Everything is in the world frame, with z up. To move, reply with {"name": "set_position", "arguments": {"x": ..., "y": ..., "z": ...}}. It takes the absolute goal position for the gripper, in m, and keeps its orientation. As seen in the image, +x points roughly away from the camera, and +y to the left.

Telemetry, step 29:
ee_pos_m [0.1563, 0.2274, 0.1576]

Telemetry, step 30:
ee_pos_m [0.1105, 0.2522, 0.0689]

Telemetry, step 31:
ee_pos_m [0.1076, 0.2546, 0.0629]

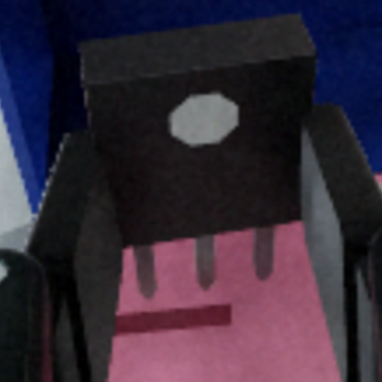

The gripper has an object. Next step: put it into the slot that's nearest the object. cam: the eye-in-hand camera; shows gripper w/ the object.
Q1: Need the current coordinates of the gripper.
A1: [0.1076, 0.2546, 0.0629]
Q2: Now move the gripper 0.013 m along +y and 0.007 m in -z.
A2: {"name": "set_position", "arguments": {"x": 0.1076, "y": 0.2676, "z": 0.0559}}
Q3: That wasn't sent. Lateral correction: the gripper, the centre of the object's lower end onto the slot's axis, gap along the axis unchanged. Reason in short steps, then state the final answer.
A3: Now at [0.1076, 0.2546, 0.0629]
Move by [0.0000, 0.0077, 0.0000]
x: 0.1076 + 0.0000 = 0.1076
y: 0.2546 + 0.0077 = 0.2623
z: 0.0629 + 0.0000 = 0.0629
Final answer: {"name": "set_position", "arguments": {"x": 0.1076, "y": 0.2623, "z": 0.0629}}
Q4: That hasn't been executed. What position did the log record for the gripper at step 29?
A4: [0.1563, 0.2274, 0.1576]
